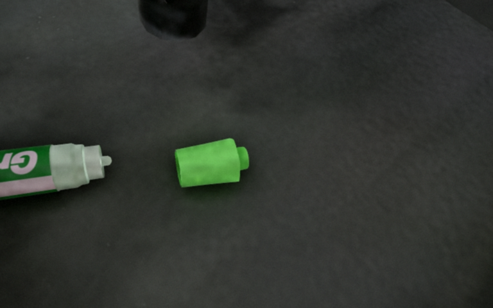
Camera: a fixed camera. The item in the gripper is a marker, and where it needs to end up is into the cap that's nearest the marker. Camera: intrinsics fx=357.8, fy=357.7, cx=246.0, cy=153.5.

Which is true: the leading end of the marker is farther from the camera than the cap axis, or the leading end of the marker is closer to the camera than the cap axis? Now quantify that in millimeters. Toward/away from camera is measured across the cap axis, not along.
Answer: Hard to tell from this view: probably between 3.0 mm closer and 16.0 mm farther. A closer look or another angle would help.
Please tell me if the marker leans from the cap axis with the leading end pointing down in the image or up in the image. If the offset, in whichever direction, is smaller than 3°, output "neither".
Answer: neither
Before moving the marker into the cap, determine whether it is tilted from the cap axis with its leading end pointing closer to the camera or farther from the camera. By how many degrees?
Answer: 1.3° farther
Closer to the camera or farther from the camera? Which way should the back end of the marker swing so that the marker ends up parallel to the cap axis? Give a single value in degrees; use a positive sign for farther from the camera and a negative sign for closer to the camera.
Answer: 1.3
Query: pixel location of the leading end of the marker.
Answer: [111, 160]
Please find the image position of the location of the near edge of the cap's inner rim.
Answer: [179, 168]
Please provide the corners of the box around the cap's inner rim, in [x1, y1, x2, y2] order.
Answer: [175, 151, 181, 185]
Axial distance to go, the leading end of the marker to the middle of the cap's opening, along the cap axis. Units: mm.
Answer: 24.4 mm
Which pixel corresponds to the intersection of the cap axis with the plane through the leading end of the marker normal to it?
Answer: [113, 179]
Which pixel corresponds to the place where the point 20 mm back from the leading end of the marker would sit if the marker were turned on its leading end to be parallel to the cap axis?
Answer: [55, 168]
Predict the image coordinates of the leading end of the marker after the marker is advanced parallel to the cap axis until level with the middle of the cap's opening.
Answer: [174, 150]
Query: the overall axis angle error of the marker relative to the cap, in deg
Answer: 1.6
